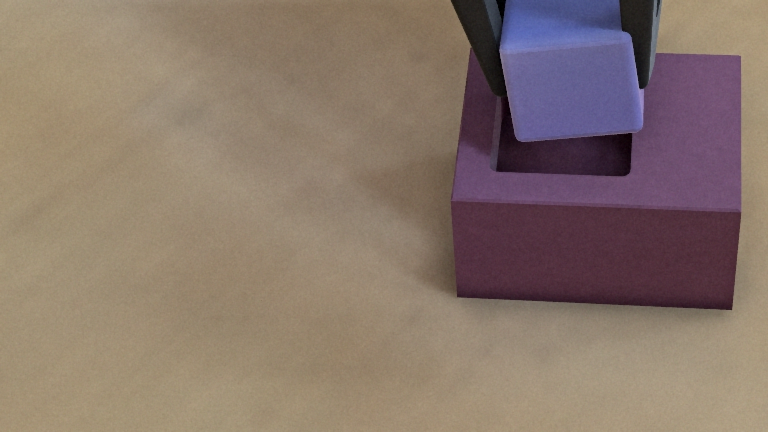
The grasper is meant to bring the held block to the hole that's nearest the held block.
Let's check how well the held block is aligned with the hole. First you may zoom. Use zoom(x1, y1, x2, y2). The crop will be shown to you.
zoom(458, 0, 768, 310)
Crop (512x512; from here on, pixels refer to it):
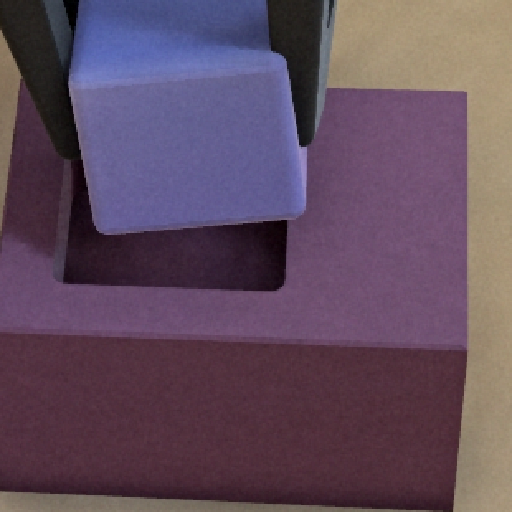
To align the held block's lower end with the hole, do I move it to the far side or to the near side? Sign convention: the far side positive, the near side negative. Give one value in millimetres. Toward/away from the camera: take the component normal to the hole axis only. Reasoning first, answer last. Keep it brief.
Bottom at [204, 167], hole at [174, 200]
Gap along the axis ≈ 8.1 mm
Pushed straight in, it lands at [204, 208]
Its miss has a component of 8.6 px to the near side
Scale that way ≈ 5.1 px/mm
Offset = 8.6 / 5.1 = 1.7 mm
=> 1.7
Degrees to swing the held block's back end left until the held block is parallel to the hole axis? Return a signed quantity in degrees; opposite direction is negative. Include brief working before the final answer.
Bottom at [204, 167]
20 mm back along its center line: [185, 45]
If it were straight, that would be at [205, 60]
The difference has a component of 19.6 px left
At about 7.52 px/mm, that's 19.6 / 7.52 = 2.6 mm
Its back end leans asin(2.6 / 20) = 7° that way, so its bottom points right
=> -7
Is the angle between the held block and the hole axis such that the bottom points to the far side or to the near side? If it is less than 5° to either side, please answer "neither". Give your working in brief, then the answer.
Bottom at [204, 167]
20 mm back along its center line: [185, 45]
If it were straight, that would be at [205, 60]
The difference has a component of 17.8 px to the far side
At about 5.1 px/mm, that's 17.8 / 5.1 = 3.5 mm
Its back end leans asin(3.5 / 20) = 10° that way, so its bottom points to the near side
=> near side
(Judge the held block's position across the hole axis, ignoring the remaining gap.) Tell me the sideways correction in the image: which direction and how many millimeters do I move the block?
Left, 4.2 mm
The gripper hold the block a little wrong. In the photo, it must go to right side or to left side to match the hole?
Left side
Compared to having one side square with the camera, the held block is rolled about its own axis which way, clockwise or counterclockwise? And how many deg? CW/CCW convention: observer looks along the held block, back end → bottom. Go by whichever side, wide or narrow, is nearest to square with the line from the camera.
clockwise, 7°
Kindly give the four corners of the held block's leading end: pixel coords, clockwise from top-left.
[109, 115], [309, 97], [306, 222], [95, 240]
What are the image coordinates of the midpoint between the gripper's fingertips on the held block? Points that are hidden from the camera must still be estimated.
[191, 140]
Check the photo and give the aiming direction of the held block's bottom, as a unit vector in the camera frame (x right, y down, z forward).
[0.19, 0.78, 0.59]
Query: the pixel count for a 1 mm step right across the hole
7.2
